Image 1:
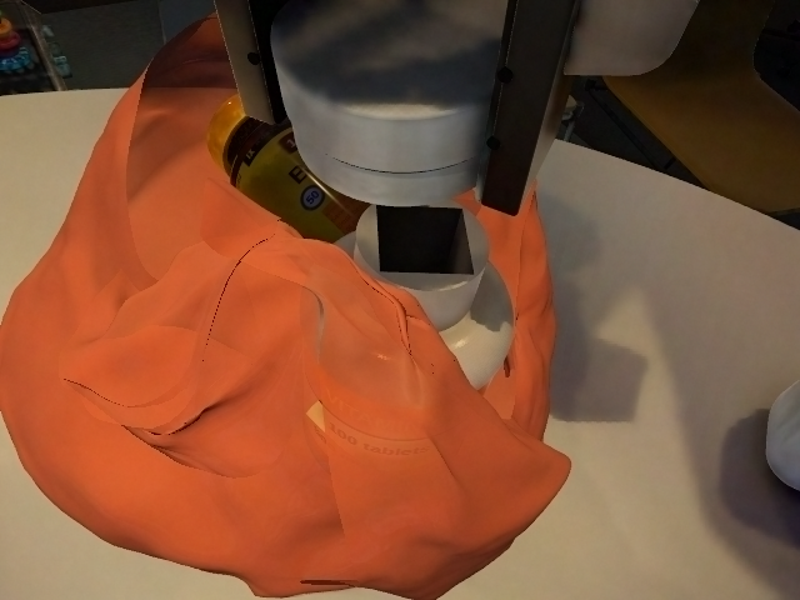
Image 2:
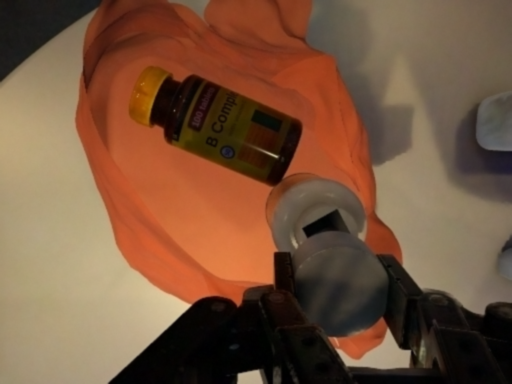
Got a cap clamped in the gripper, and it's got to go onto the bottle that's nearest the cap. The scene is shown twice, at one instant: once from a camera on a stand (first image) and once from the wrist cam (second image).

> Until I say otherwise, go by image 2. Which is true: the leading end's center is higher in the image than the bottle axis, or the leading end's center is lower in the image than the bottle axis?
lower
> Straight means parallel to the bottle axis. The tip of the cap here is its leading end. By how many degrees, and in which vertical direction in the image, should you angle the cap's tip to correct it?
9.1° down
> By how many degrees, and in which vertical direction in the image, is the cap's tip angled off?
9.1° up
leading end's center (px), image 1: (402, 122)
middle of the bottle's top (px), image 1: (423, 237)
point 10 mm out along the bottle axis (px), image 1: (430, 206)
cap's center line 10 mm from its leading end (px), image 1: (402, 74)
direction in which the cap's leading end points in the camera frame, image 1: [0.01, 0.52, 0.86]
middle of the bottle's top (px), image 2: (329, 235)
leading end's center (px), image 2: (332, 272)
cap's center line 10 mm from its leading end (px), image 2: (336, 283)
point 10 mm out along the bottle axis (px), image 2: (333, 240)
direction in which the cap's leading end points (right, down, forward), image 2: [0.03, -0.26, 0.97]
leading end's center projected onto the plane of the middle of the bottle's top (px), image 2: (317, 251)
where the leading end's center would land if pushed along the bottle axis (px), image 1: (383, 251)
